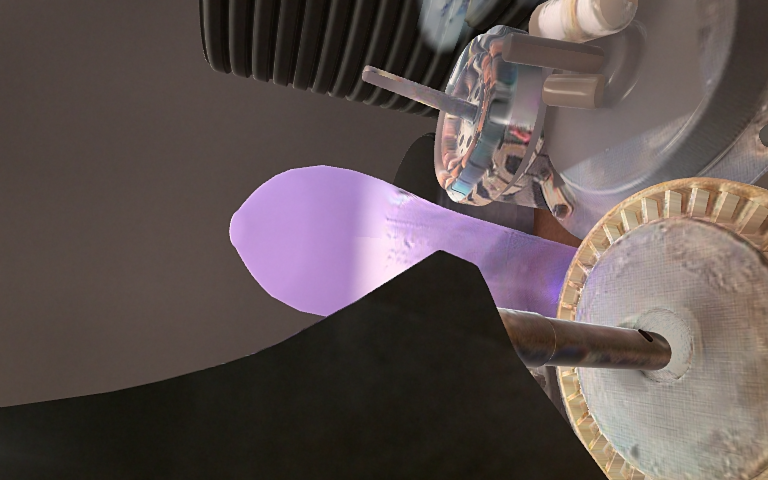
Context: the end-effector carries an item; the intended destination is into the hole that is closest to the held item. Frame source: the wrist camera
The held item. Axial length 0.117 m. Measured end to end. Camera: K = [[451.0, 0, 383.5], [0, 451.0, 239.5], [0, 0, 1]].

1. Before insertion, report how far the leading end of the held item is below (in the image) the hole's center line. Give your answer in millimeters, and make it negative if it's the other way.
2
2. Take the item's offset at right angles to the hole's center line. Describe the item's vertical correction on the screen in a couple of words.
Move it up
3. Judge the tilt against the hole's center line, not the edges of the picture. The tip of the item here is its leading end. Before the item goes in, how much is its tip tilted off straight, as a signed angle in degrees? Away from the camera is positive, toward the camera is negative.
+19°
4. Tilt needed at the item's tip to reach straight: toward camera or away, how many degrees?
Toward, 19°
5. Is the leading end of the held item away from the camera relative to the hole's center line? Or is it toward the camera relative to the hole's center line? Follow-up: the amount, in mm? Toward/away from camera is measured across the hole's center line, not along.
2 mm toward
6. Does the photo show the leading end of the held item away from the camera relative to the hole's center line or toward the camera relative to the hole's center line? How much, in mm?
2 mm toward
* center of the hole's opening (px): [659, 344]
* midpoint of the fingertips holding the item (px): [408, 273]
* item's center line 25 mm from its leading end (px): [615, 347]
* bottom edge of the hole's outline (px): [660, 382]
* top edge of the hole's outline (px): [659, 308]
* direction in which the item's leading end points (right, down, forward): [0.82, 0.18, 0.55]
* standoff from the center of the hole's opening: 5 mm
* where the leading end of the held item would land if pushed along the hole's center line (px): [663, 352]
